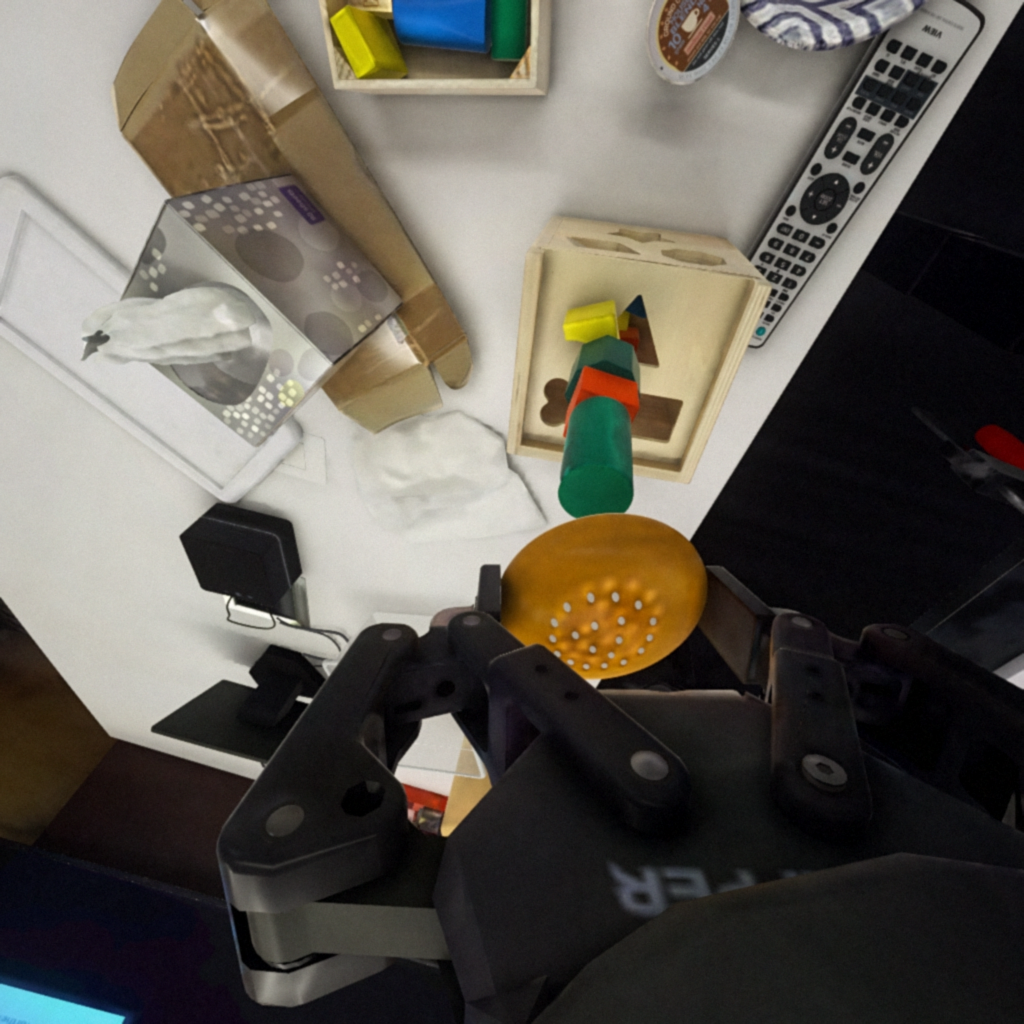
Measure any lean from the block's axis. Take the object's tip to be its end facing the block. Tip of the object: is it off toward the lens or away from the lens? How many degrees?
Away from the lens, 3°

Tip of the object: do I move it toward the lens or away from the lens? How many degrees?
Toward the lens, 3°

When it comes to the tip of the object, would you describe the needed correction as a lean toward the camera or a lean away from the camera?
Toward

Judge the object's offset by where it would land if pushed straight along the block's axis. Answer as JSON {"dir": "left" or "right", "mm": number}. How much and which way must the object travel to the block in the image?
{"dir": "left", "mm": 2.8}

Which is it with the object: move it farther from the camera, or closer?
Move it closer to the camera, 10.7 mm.

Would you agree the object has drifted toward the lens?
No

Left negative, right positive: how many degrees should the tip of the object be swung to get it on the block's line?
14°

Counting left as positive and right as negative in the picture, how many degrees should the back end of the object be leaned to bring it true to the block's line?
14°
